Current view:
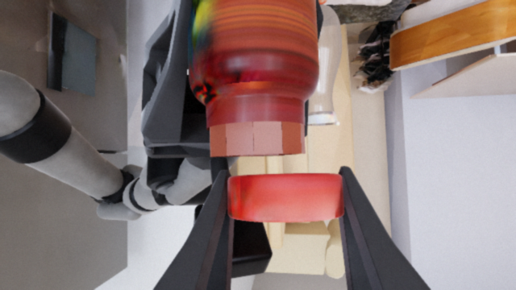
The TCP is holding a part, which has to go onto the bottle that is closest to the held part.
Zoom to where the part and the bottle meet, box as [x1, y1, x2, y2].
[130, 50, 370, 290]
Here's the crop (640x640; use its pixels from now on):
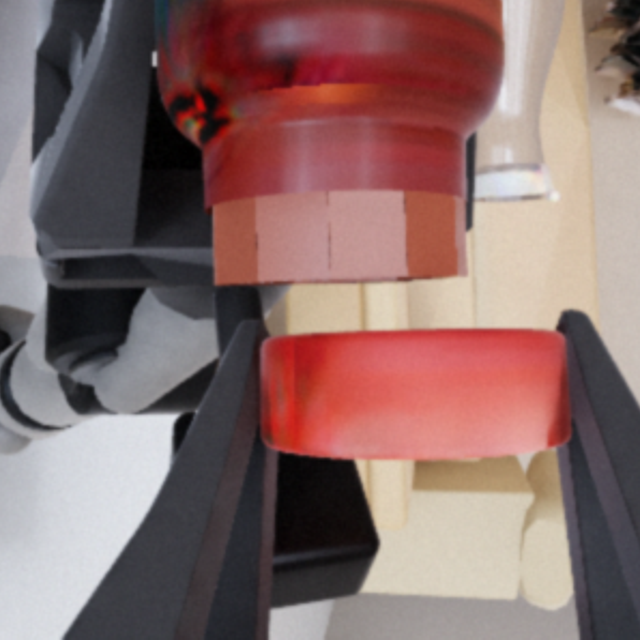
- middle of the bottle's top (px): [339, 282]
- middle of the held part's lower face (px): [410, 334]
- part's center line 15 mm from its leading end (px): [413, 431]
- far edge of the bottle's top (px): [344, 283]
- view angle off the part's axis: 88.1°
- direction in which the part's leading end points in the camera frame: [-0.02, -0.99, 0.15]
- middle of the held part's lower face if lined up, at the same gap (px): [340, 335]
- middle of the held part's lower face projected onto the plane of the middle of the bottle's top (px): [408, 280]
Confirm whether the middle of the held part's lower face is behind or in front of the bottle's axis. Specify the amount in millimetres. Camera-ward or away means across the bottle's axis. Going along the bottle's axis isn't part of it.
Hard to tell from this view: probably between 8.0 mm in front and 21.0 mm behind. A closer look or another angle would help.
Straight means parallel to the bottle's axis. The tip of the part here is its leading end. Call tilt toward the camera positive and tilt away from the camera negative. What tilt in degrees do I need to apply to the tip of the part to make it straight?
+5.5°
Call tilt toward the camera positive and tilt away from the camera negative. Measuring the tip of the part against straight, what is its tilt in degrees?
-5.5°
